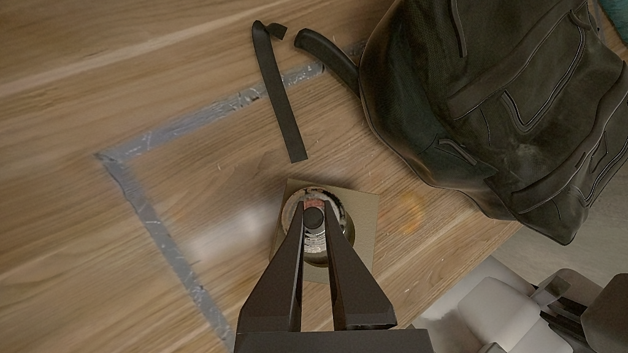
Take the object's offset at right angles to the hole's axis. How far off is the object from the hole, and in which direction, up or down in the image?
17.1 mm up
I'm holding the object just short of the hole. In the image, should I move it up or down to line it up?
down
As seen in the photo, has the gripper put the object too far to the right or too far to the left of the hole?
It has put it too far to the left.
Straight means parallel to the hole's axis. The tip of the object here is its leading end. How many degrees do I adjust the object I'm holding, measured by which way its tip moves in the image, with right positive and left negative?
-7°
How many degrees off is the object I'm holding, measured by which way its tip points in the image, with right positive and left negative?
7°
